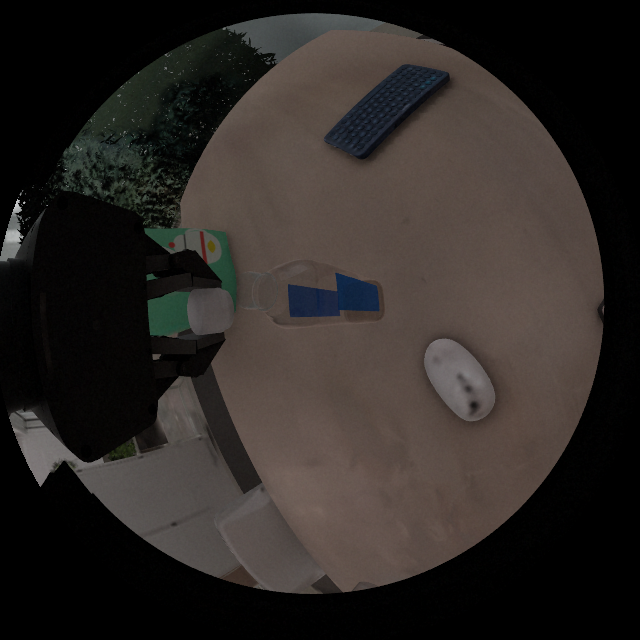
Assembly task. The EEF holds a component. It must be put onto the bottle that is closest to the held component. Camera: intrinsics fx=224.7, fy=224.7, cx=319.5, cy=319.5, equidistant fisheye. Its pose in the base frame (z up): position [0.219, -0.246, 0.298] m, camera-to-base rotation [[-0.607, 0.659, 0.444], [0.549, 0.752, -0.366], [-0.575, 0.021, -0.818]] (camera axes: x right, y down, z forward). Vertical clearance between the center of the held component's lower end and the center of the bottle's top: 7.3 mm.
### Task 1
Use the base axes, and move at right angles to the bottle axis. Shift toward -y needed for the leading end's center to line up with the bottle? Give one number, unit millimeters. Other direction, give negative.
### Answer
-2.4
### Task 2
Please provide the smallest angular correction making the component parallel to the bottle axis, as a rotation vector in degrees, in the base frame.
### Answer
[2, -4, 0]
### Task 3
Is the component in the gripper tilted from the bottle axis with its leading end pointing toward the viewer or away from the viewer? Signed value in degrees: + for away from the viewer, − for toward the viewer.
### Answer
-2
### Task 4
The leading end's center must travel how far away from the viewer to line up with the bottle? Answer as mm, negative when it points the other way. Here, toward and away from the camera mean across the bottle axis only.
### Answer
-17.1
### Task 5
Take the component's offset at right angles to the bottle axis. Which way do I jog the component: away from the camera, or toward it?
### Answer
toward
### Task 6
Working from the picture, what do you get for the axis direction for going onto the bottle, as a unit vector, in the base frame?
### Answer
[0.00, 0.00, -1.00]
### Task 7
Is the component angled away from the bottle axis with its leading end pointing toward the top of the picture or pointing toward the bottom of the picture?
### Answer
up
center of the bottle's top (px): (246, 290)
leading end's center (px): (224, 309)
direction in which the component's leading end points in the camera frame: [0.60, -0.10, 0.79]
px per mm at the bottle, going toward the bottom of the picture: 1.4
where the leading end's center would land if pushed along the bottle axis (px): (232, 309)
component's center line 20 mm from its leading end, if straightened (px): (200, 309)
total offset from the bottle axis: 22.5 mm
